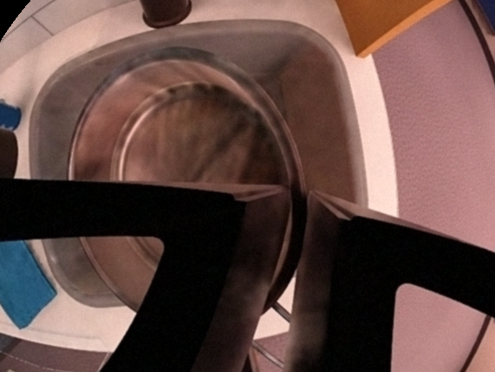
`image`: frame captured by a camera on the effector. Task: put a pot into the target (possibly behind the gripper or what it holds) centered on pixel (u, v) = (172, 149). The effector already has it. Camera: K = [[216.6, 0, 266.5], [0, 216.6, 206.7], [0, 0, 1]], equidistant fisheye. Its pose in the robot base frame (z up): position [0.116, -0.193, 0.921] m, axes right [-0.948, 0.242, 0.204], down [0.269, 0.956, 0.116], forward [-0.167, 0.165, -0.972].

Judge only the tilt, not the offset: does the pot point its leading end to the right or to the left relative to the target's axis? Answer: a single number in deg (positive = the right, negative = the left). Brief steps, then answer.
Leading end at [187, 191]
10 mm back along its center line: [174, 196]
If it were straight, that would be at [183, 192]
The difference has a component of 9.7 px to the left
At about 2.52 px/mm, that's 9.7 / 2.52 = 3.8 mm
Its tail end leans asin(3.8 / 10) = 22° that way, so its leading end points to the right
Answer: 22
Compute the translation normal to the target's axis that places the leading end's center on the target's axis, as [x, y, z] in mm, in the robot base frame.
[7.9, -25.2, 0.0]
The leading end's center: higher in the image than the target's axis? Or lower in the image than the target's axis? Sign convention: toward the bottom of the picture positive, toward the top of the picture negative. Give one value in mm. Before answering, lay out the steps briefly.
Leading end at [187, 191], target at [172, 149]
Gap along the axis ≈ 30.4 mm
Pushed straight in, it lands at [195, 189]
Its miss has a component of 40.0 px toward the bottom of the picture
Scale that way ≈ 1.78 px/mm
Offset = 40.0 / 1.78 = 22.5 mm
Answer: 22.5
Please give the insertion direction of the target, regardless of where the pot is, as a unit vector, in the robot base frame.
[0.00, 0.00, -1.00]
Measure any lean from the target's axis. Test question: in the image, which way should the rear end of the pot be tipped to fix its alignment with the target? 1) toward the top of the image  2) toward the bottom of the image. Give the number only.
1
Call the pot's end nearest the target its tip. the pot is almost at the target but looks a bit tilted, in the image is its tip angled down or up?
its tip is angled up.
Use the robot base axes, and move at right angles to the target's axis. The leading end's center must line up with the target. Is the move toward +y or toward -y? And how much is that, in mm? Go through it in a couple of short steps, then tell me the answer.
Move to the right ≈ -13.9 mm, along [-0.97, 0.25, 0.00]
Move toward the bottom of the picture ≈ -22.5 mm, along [0.25, 0.97, 0.00]
y: -13.9 × 0.25 + -22.5 × 0.97 = -25.3 mm
Answer: -y, 25.3 mm
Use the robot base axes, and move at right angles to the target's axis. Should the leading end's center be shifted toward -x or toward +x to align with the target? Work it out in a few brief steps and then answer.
Move to the right ≈ -13.9 mm, along [-0.97, 0.25, 0.00]
Move toward the bottom of the picture ≈ -22.5 mm, along [0.25, 0.97, 0.00]
x: -13.9 × -0.97 + -22.5 × 0.25 = 7.9 mm
Answer: +x
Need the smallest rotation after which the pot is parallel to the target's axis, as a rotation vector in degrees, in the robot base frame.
[2, -24, 0]
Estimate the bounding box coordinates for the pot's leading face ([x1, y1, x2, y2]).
[120, 88, 290, 280]
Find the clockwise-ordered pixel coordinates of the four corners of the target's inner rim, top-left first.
[38, 86], [324, 29], [361, 246], [67, 297]
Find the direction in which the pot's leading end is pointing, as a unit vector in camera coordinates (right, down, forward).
[0.19, -0.24, 0.95]
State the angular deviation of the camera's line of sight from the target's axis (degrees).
16 degrees
